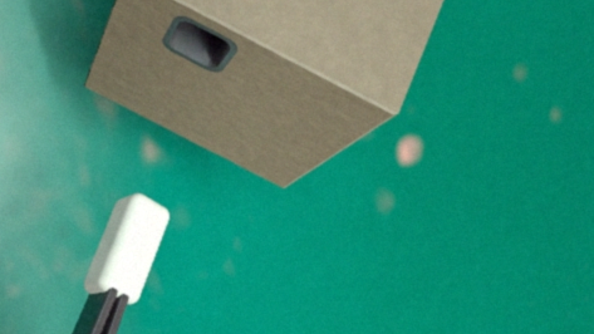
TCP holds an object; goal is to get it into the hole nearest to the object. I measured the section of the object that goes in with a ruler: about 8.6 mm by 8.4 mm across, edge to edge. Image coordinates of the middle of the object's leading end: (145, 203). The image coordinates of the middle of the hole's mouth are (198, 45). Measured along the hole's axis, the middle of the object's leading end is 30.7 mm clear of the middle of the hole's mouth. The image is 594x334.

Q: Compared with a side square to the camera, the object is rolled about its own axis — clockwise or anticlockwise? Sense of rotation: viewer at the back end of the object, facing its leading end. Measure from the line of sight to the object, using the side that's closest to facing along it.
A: clockwise
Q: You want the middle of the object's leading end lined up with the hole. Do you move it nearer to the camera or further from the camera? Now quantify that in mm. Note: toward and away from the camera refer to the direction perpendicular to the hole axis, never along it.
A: nearer, 4.0 mm
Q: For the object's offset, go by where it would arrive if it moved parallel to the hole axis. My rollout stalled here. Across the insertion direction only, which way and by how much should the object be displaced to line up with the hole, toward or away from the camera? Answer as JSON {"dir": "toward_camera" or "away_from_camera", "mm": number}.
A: {"dir": "toward_camera", "mm": 4.0}
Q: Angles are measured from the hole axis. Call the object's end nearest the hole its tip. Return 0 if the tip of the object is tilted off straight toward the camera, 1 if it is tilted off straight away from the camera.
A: 1
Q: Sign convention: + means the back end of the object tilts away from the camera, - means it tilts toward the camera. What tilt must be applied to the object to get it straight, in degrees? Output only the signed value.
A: +4.0
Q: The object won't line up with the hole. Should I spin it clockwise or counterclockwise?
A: Spin it 16.7° counterclockwise.
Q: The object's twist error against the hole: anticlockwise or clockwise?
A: The twist error is clockwise.
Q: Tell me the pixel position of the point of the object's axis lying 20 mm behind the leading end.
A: (105, 303)
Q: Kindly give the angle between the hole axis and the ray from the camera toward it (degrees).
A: 59.4 degrees
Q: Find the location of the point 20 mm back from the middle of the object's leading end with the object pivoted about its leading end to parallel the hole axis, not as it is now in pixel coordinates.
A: (98, 302)
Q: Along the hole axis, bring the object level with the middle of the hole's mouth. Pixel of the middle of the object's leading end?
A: (211, 63)
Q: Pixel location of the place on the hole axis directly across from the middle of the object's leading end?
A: (130, 188)
